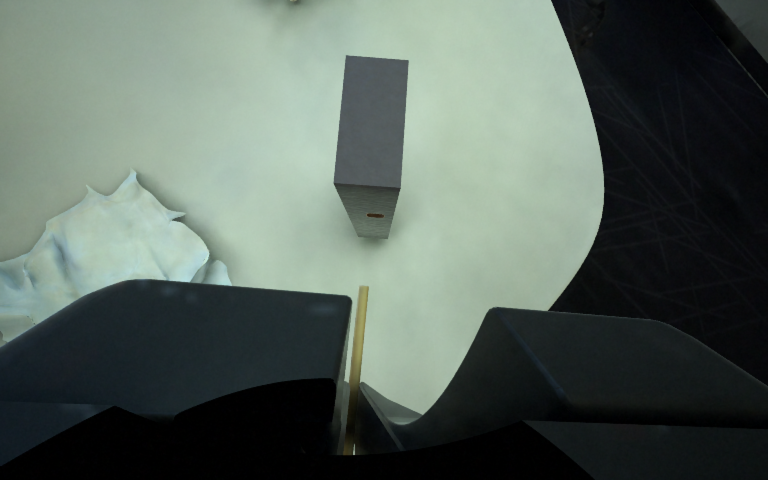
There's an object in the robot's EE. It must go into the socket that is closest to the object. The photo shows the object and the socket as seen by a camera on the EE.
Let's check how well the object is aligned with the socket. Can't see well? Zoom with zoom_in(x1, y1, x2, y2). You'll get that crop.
zoom_in(280, 200, 460, 380)
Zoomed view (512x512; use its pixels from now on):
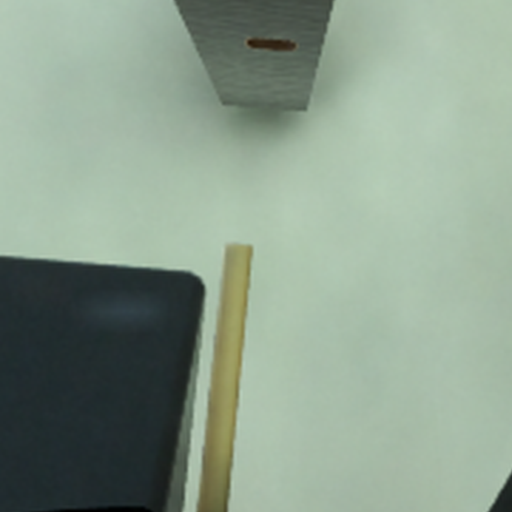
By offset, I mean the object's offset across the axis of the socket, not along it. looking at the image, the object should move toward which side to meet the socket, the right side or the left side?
the right side
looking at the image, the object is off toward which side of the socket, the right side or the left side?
the left side
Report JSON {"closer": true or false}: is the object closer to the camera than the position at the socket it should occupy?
{"closer": true}
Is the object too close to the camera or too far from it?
Too close
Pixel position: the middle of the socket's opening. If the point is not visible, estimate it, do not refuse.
(271, 44)
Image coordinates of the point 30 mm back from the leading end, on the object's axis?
(217, 455)
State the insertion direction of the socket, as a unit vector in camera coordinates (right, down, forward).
[0.07, -0.99, 0.14]
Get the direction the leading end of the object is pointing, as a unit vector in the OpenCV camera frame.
[0.09, -0.99, 0.12]
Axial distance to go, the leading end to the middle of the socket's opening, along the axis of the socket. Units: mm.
30.9 mm
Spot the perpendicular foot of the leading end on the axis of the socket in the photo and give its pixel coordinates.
(256, 244)
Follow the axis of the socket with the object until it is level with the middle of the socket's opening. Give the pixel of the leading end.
(254, 38)
